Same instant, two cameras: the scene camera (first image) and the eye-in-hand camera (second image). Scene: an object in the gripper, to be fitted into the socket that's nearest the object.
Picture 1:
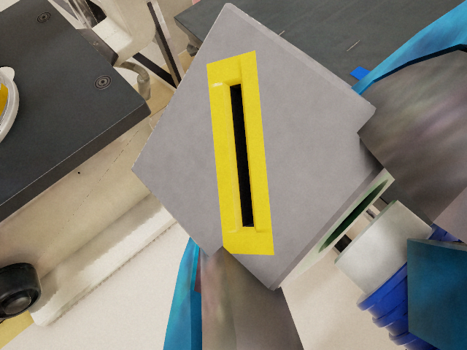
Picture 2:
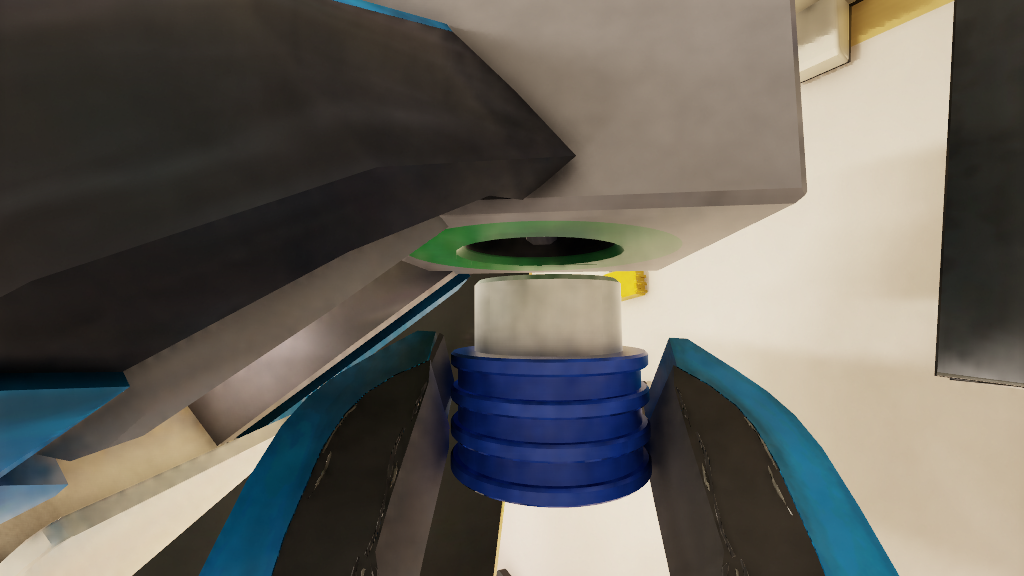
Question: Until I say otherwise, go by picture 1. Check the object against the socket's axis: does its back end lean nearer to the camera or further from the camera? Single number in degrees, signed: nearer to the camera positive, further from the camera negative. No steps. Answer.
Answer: 0

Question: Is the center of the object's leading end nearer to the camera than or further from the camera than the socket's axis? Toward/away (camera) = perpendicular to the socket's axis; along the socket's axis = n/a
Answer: further

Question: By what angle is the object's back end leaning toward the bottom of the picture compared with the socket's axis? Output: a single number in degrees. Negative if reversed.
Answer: 0

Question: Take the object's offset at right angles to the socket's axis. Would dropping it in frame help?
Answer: No
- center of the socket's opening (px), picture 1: (352, 216)
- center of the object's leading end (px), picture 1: (363, 231)
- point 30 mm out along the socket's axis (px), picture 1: (423, 278)
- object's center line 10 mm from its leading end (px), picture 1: (386, 251)
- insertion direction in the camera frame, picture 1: [-0.67, -0.65, 0.35]
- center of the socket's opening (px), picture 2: (538, 253)
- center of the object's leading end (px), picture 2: (546, 281)
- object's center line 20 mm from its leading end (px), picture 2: (547, 372)
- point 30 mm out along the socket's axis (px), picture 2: (540, 391)
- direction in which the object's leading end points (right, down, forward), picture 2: [-0.01, -1.00, 0.07]
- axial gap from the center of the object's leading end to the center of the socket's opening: 6.1 mm
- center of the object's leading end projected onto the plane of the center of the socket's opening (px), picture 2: (545, 254)
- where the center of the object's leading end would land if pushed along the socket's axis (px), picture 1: (350, 219)
